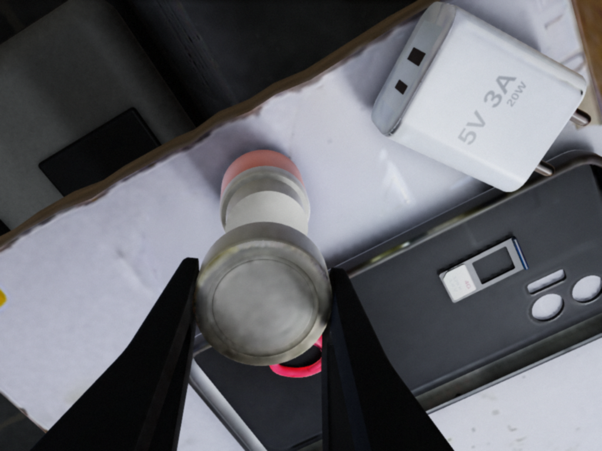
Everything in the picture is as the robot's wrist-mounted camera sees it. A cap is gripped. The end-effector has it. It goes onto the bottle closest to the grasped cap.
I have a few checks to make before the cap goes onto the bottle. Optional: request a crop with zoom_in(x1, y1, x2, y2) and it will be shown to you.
zoom_in(150, 160, 360, 370)
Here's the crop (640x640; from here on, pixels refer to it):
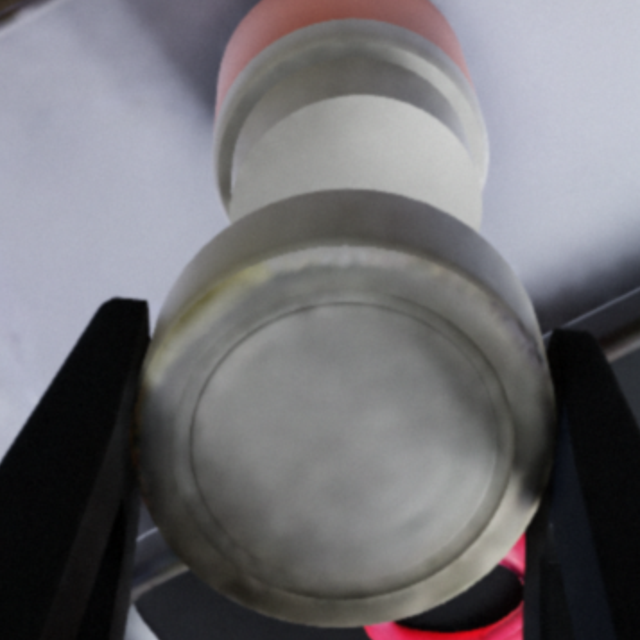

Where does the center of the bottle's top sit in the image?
(357, 214)

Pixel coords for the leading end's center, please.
(347, 376)

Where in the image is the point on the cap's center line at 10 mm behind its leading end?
(343, 436)

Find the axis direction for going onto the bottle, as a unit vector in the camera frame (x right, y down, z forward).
[-0.09, -0.44, 0.89]

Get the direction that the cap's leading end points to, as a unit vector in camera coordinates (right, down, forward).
[-0.04, -0.35, 0.94]

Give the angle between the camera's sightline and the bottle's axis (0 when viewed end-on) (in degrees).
27 degrees

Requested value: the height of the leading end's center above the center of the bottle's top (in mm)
28.8 mm

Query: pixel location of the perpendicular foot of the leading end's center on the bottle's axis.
(371, 376)

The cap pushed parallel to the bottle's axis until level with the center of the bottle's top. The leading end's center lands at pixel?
(337, 213)

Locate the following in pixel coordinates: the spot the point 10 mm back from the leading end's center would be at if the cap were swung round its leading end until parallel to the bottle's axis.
(351, 447)

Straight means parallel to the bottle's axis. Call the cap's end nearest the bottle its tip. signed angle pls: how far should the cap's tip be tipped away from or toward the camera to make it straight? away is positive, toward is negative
-6°

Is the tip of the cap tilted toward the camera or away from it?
away

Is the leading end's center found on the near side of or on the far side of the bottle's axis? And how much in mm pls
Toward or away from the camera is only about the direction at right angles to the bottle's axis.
near side, 0.3 mm
